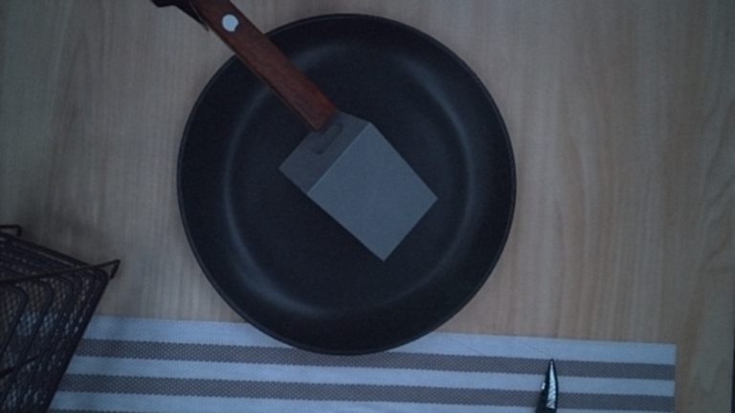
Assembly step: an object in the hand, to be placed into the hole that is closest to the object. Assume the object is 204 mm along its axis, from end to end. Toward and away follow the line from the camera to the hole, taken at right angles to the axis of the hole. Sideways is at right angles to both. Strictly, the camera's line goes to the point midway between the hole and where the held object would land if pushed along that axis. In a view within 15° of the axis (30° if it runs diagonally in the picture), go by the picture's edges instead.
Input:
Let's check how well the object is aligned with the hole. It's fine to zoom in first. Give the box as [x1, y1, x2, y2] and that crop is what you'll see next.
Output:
[200, 30, 370, 200]
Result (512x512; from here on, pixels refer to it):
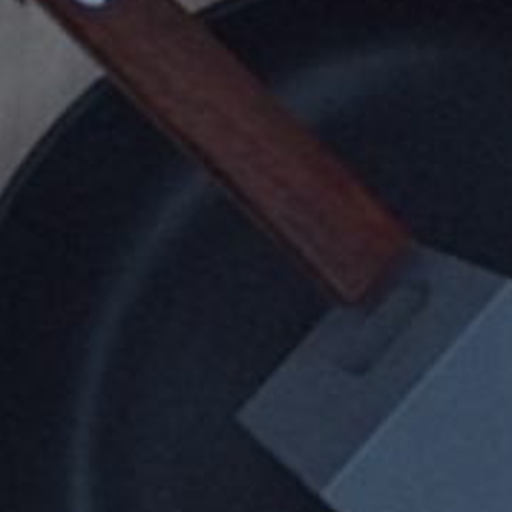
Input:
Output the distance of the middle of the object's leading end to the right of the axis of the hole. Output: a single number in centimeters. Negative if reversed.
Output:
+0.53
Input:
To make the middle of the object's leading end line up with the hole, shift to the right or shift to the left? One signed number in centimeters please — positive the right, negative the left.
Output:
-0.53
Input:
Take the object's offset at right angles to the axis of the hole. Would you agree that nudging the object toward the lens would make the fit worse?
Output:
No
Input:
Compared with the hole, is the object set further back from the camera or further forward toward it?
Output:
Further back
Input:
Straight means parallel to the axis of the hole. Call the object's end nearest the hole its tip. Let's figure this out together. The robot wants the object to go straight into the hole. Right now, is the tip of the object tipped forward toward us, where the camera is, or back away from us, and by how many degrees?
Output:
Forward toward us, 9 degrees.
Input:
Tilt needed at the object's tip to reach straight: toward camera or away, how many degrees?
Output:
Away, 9°
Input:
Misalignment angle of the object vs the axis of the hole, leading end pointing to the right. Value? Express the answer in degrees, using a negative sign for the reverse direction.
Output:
+1
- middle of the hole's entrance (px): (384, 326)
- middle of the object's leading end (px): (378, 274)
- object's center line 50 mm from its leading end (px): (148, 43)
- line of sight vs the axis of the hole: 65 degrees
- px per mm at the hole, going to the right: 6.1
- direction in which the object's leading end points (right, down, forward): [0.66, 0.62, 0.44]
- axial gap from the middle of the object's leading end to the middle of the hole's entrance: 0.36 cm
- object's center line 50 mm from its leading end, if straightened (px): (156, 44)
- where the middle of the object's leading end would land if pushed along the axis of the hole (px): (391, 288)
